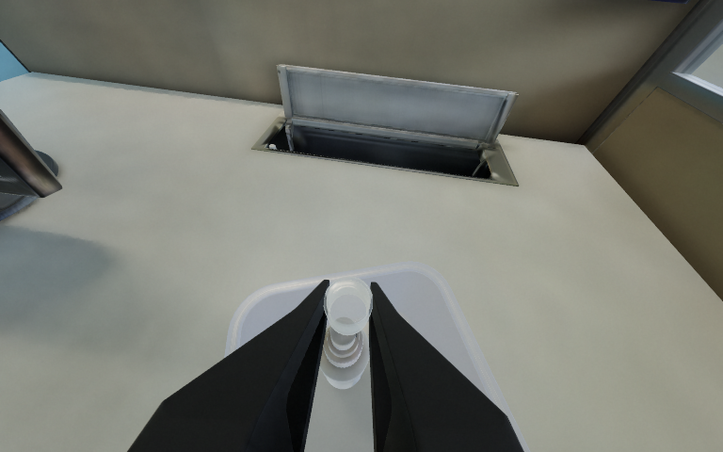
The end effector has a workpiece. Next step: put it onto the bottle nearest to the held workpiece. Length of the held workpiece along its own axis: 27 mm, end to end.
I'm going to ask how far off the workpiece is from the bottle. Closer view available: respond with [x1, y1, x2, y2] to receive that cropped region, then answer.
[300, 260, 400, 360]
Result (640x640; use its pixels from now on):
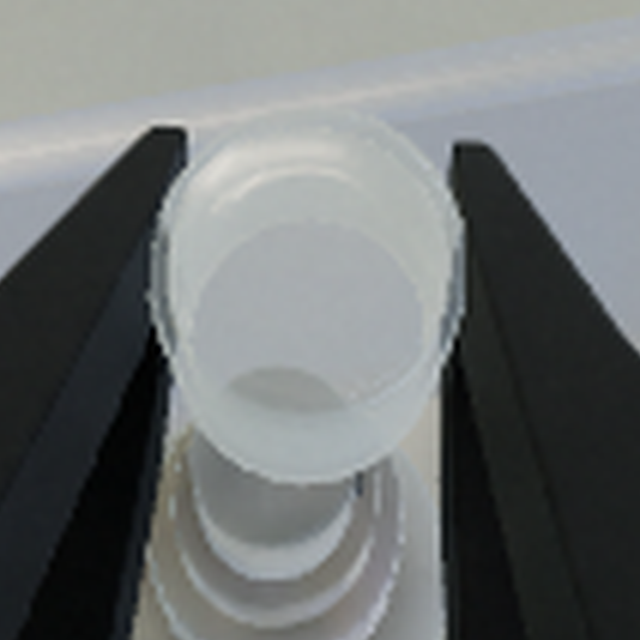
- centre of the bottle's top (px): [275, 449]
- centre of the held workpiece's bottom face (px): [308, 339]
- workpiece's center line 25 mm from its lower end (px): [309, 261]
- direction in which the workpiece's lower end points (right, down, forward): [-0.05, 0.54, 0.84]
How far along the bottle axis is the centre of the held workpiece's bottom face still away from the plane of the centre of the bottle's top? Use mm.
Unclear from nearly end-on: about 0 to 4 mm. A side view would settle it.
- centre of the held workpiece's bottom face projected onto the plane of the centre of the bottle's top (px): [307, 348]
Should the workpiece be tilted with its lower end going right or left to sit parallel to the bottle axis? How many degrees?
left, 1°
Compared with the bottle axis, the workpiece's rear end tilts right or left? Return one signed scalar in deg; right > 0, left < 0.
-1
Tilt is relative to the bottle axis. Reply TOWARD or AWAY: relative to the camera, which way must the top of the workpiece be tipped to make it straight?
AWAY
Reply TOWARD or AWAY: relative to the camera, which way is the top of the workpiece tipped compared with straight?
TOWARD
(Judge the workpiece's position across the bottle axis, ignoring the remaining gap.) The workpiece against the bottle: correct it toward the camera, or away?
toward the camera
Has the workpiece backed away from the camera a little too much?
Yes
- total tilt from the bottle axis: 7°
